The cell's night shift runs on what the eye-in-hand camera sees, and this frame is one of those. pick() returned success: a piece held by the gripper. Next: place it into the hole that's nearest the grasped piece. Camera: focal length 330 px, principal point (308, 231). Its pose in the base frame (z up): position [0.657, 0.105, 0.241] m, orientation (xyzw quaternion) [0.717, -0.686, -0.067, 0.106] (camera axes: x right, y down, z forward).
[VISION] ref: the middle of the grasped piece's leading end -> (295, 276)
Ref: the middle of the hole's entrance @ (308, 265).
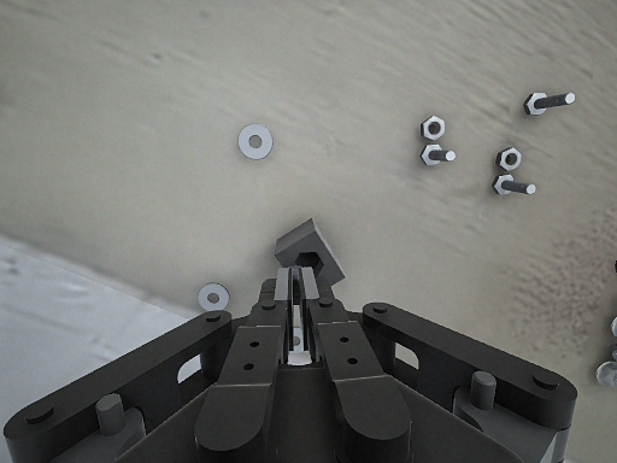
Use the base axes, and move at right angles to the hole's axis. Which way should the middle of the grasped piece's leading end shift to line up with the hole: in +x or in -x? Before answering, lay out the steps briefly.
Move right ≈ 7.3 mm, along [0.12, -0.99, 0.00]
Move away from the camera ≈ -2.6 mm, along [-0.99, -0.12, 0.00]
x: 7.3 × 0.12 + -2.6 × -0.99 = 3.4 mm
Answer: +x
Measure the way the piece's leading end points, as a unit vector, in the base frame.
[0.02, 0.01, -1.00]
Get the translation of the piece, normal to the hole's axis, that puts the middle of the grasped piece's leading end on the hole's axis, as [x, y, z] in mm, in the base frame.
[3.5, -6.9, 0.0]
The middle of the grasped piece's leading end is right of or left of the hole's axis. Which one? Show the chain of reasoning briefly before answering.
Leading end at (295, 276), hole at (308, 265)
Gap along the axis ≈ 7.5 mm
Pushed straight in, it lands at (295, 271)
Its miss has a component of 13.5 px left
Scale that way ≈ 1.84 px/mm
Offset = 13.5 / 1.84 = 7.3 mm
Answer: left
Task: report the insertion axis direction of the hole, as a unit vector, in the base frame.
[0.00, 0.00, -1.00]
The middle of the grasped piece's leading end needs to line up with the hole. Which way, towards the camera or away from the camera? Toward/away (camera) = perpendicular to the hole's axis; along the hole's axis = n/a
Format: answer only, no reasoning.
towards
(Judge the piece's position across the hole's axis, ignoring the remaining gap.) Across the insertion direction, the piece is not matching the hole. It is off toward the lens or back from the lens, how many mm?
Back from the lens, 2.6 mm.
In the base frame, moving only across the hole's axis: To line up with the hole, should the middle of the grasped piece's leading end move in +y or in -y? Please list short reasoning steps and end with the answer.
Move right ≈ 7.3 mm, along [0.12, -0.99, 0.00]
Move away from the camera ≈ -2.6 mm, along [-0.99, -0.12, 0.00]
y: 7.3 × -0.99 + -2.6 × -0.12 = -6.9 mm
Answer: -y
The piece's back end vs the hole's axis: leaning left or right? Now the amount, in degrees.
0°
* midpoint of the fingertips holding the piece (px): (296, 292)
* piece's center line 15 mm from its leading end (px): (295, 288)
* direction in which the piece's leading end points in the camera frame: [-0.06, -0.26, 0.96]
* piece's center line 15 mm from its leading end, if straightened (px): (295, 288)
